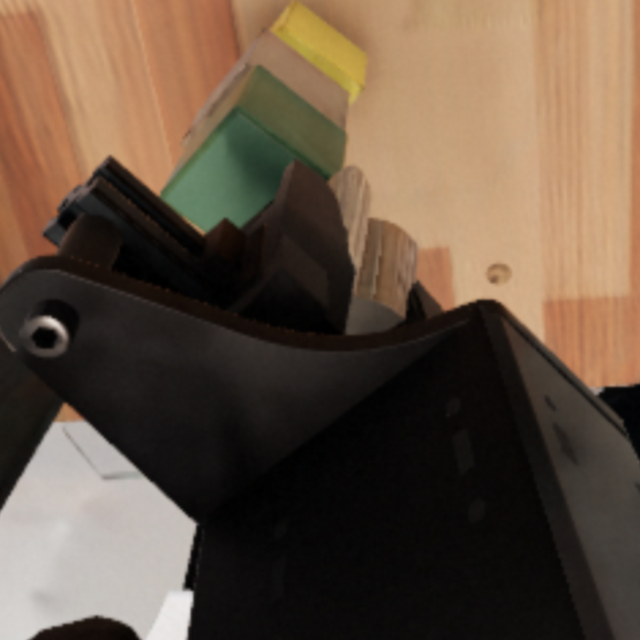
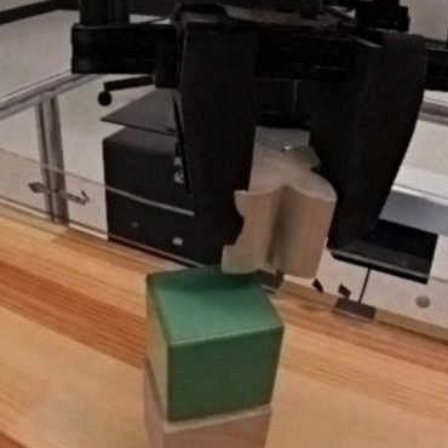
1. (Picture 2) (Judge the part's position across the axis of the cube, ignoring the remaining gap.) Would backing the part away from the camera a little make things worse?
Yes

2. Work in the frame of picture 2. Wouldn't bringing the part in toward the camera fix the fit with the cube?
Yes

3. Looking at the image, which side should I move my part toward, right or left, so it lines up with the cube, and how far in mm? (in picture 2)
Left, 13 mm

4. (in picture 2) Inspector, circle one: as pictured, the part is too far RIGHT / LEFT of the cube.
Right

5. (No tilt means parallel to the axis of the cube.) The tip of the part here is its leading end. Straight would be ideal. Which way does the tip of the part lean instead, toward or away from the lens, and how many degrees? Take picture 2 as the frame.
Away from the lens, 6.7°

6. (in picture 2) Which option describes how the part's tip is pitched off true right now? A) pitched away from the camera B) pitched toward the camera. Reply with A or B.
A

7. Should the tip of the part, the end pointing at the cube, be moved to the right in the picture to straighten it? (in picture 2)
Yes

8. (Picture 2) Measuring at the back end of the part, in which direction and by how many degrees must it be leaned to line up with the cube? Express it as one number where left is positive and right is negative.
+3.7°

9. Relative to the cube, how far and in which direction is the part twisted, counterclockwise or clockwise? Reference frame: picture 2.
It's twisted 16.4° clockwise.

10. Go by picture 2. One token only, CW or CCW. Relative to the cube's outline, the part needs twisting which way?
CCW

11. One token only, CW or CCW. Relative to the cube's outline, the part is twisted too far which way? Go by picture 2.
CW
